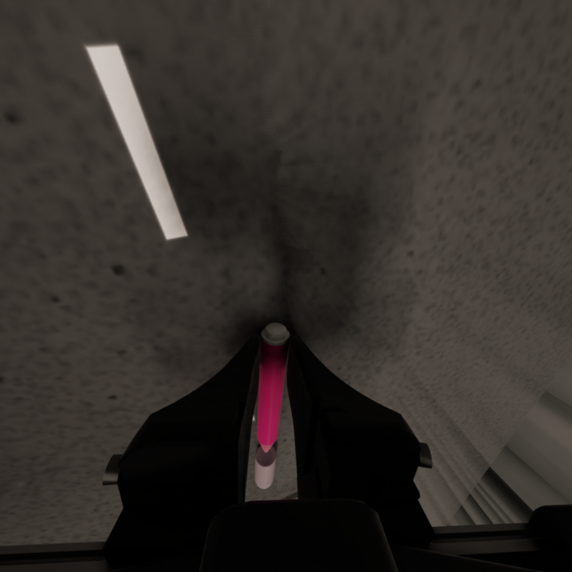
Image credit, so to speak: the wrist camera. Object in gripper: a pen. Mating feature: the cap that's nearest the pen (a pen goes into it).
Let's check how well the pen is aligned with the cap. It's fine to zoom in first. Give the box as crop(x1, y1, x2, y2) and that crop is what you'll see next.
crop(200, 410, 300, 510)
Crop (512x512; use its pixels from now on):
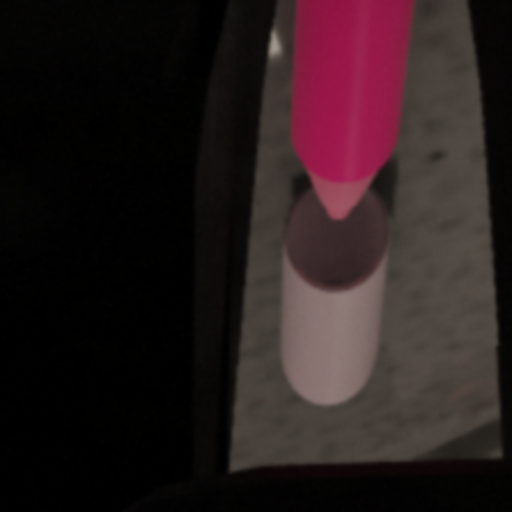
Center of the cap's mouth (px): (337, 229)
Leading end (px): (338, 209)
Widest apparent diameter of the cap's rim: 109 px
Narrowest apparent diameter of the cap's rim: 94 px
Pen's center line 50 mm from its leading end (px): (354, 4)
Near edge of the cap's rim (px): (333, 286)
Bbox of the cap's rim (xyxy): [289, 177, 384, 286]
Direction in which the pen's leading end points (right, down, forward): [-0.09, 0.89, 0.44]
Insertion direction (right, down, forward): [-0.08, 0.89, 0.44]
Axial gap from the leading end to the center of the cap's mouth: 1 mm
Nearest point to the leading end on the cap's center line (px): (337, 224)
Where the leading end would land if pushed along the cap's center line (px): (338, 214)
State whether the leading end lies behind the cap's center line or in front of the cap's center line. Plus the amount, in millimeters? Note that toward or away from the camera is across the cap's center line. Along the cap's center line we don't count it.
Behind, 2 mm
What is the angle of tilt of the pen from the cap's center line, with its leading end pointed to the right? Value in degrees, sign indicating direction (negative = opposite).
0
